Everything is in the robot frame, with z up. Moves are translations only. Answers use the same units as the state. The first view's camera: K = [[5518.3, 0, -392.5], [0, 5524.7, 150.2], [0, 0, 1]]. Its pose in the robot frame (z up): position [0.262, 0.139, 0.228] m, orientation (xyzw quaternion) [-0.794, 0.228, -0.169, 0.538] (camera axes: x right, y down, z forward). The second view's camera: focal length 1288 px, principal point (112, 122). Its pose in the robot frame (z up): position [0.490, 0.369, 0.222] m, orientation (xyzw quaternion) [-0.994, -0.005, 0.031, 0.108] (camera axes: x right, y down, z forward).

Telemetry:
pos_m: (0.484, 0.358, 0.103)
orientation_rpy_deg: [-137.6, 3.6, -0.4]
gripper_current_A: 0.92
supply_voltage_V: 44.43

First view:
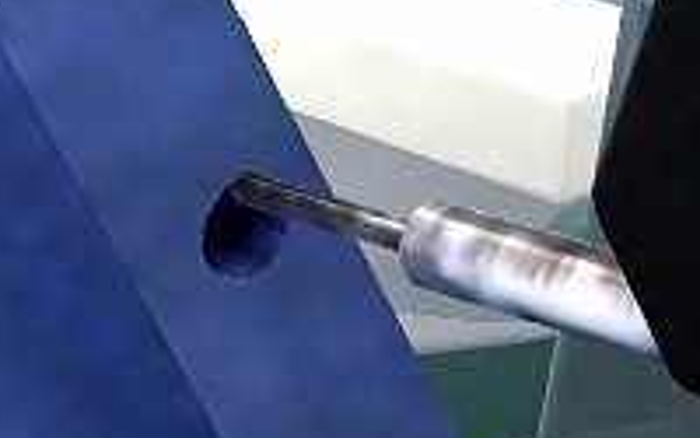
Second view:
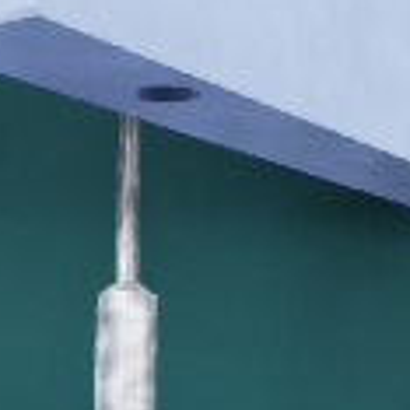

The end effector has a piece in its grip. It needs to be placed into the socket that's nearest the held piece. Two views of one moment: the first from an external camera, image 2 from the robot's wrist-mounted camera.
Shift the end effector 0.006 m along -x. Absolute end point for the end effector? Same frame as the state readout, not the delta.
(0.478, 0.358, 0.103)
